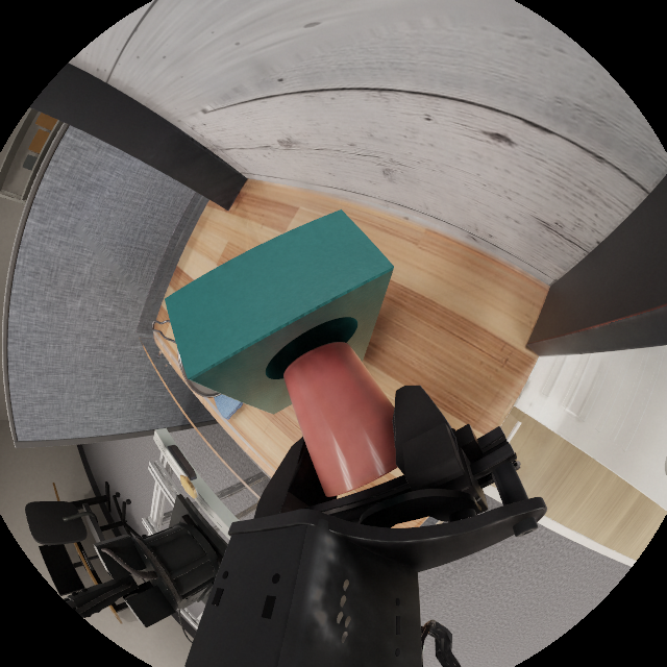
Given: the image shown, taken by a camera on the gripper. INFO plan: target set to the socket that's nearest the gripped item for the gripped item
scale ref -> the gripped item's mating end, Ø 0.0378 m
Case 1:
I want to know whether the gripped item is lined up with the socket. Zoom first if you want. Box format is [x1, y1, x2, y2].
[240, 260, 480, 500]
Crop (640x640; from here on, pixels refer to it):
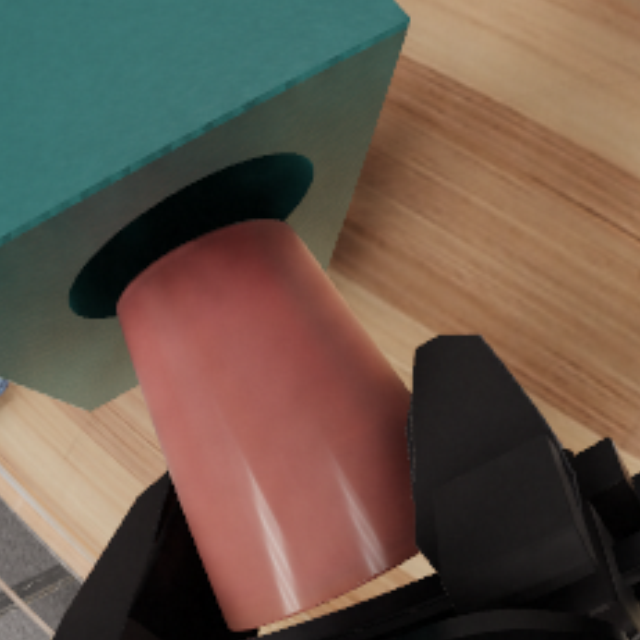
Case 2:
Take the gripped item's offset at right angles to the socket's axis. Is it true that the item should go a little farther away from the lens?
No
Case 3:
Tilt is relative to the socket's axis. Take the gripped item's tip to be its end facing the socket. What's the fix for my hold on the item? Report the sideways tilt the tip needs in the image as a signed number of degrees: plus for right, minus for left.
-4.5°
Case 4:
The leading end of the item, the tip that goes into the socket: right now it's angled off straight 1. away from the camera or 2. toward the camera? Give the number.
1
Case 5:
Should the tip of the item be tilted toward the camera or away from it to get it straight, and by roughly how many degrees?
Toward the camera, 5.0°
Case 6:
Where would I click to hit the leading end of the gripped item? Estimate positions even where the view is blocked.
(206, 274)
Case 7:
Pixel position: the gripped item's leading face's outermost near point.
(185, 240)
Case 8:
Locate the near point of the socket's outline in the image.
(168, 196)
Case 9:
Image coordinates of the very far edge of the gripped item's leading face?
(222, 300)
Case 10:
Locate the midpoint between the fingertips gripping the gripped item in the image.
(327, 440)
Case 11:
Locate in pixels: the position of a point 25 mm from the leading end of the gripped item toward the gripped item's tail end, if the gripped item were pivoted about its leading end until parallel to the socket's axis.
(286, 402)
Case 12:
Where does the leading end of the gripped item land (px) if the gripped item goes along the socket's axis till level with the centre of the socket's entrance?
(199, 263)
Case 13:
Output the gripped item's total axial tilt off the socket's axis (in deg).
6.7
